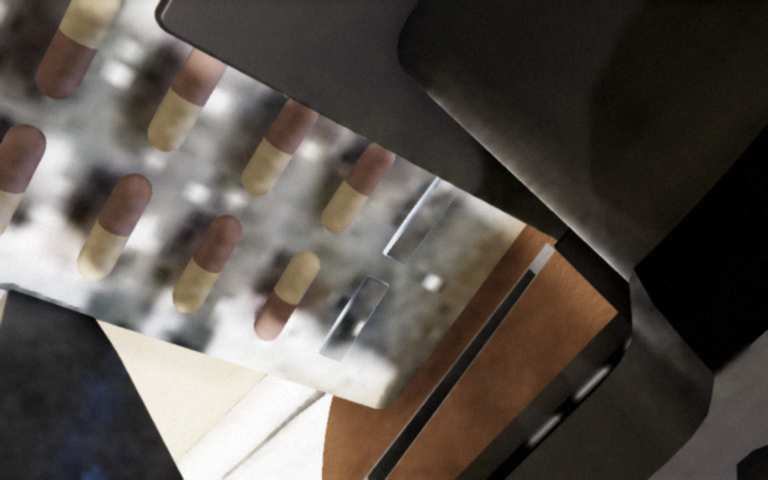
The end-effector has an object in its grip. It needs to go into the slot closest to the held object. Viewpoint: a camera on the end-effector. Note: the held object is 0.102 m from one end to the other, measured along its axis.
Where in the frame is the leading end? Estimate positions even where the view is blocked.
(463, 307)
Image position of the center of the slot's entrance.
(448, 386)
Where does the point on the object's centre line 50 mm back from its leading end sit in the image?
(263, 214)
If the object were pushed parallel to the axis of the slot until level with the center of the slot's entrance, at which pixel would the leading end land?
(470, 311)
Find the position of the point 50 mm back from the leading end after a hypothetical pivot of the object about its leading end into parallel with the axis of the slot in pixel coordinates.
(258, 209)
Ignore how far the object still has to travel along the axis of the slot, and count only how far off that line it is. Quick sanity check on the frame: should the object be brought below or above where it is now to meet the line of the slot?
Below
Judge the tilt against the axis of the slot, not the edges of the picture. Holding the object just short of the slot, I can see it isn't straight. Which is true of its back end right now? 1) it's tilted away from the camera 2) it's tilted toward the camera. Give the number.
2
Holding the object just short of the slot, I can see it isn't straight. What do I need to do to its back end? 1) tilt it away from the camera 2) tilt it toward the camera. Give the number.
1
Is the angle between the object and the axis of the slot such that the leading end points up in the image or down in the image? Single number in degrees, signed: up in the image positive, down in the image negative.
+1
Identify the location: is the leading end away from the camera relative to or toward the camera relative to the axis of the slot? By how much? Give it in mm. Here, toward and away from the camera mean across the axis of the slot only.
Away, 2.9 mm
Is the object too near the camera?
No
